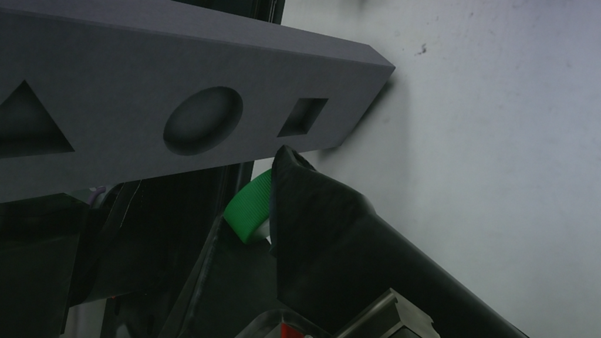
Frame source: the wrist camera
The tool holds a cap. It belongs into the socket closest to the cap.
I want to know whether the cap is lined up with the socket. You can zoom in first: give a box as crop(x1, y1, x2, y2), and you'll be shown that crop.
crop(80, 60, 300, 280)
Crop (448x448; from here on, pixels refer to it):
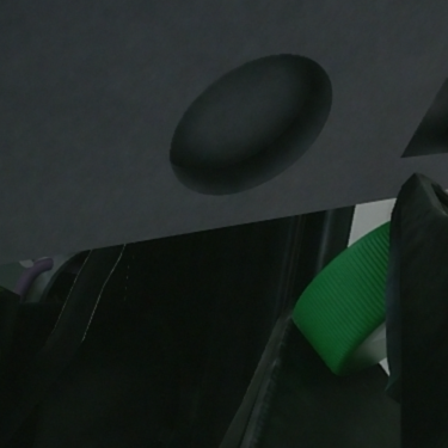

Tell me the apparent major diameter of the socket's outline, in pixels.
182

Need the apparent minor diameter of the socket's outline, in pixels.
114

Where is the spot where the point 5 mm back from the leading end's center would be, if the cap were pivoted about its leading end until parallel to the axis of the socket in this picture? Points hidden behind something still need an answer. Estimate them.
(379, 290)

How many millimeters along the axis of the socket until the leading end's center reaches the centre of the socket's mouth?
34.4 mm

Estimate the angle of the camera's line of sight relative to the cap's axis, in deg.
73.2

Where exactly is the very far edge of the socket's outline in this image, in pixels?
(287, 168)

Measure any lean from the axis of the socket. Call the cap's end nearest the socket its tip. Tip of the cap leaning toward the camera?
Yes

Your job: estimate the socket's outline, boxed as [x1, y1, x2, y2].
[169, 54, 332, 195]

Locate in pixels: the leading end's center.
(363, 269)

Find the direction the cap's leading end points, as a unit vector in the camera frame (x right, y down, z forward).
[-0.63, -0.73, 0.27]

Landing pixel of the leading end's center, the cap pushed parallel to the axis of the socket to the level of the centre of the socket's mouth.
(262, 142)

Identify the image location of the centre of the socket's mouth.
(256, 128)

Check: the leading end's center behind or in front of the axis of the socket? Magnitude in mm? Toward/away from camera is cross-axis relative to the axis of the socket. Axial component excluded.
4.5 mm behind

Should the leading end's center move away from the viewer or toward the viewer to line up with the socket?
Toward
